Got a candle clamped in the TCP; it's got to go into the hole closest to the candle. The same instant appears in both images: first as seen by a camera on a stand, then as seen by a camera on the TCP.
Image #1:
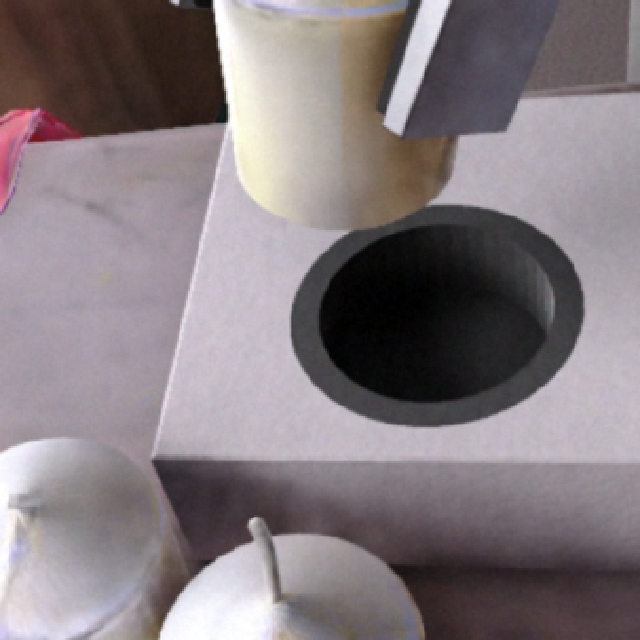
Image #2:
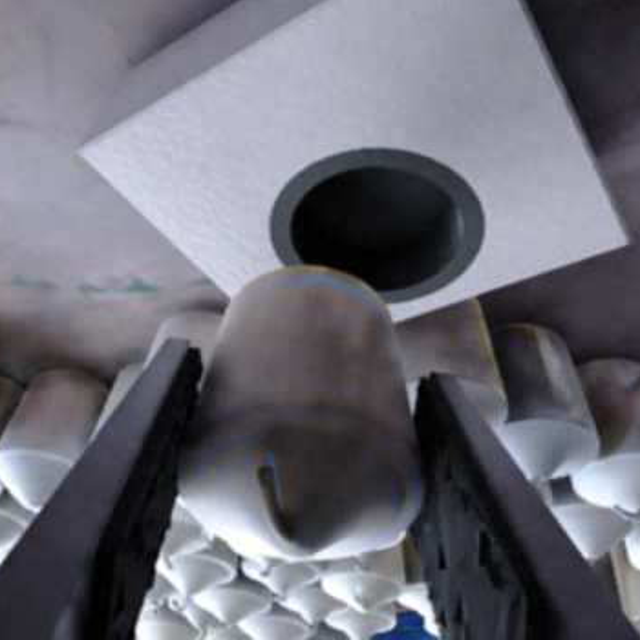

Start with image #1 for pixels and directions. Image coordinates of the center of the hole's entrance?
x=434, y=308
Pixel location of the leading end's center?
x=345, y=169
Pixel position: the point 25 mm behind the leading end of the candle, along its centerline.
x=342, y=28
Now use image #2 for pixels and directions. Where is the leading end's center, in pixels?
x=308, y=326
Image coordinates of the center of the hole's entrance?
x=375, y=234
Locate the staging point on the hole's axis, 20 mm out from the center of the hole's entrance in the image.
x=376, y=300
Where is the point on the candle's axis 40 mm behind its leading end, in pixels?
x=297, y=512
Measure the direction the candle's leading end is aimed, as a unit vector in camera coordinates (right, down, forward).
[0.05, -0.53, 0.85]
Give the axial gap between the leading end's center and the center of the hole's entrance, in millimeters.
26.6 mm
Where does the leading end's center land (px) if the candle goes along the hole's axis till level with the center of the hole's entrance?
x=316, y=236
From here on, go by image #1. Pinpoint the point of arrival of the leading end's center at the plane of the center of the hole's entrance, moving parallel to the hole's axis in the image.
x=366, y=282
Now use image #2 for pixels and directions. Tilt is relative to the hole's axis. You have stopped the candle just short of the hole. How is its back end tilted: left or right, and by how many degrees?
Right, 1.7°
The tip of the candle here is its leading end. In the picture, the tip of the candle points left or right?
left
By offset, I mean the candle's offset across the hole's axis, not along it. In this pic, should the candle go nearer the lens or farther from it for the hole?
Nearer
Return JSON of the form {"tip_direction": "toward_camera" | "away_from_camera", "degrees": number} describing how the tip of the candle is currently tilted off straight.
{"tip_direction": "away_from_camera", "degrees": 8.6}
